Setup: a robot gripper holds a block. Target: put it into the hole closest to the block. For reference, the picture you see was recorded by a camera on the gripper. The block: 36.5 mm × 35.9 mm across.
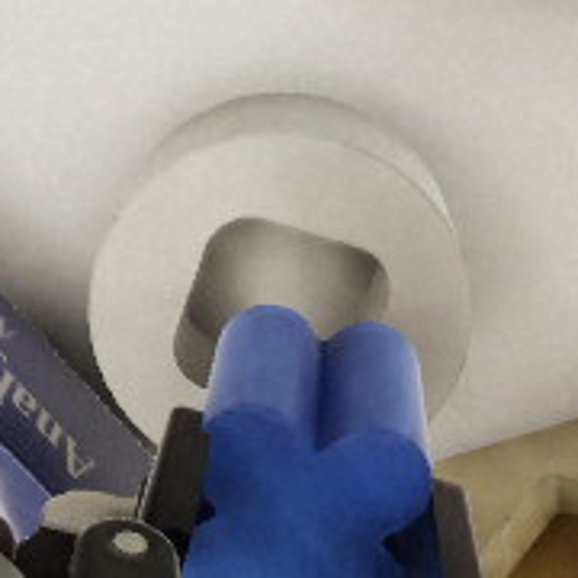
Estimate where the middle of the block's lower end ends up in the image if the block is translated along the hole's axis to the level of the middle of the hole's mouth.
[307, 360]
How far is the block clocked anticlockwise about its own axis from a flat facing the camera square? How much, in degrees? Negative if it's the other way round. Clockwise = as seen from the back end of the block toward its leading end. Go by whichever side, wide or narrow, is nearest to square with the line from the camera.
-7.3
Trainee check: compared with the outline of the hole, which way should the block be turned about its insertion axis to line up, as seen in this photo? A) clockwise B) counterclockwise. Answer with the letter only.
A
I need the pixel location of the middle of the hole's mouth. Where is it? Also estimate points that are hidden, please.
[280, 319]
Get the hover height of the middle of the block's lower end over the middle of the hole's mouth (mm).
19.3
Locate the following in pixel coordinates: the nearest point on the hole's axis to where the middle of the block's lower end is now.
[279, 361]
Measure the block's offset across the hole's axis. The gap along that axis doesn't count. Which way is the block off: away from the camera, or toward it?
away
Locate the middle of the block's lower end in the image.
[308, 404]
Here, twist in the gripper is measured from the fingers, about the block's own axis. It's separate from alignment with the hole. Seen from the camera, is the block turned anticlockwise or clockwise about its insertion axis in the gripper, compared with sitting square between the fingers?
Anticlockwise
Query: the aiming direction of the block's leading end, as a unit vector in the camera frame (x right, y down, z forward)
[0.04, -0.33, 0.94]
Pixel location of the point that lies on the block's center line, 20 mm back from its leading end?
[305, 460]
